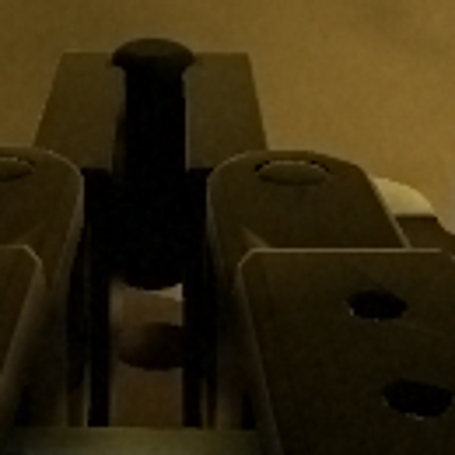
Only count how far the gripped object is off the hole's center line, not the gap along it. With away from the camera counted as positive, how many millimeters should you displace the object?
3 mm
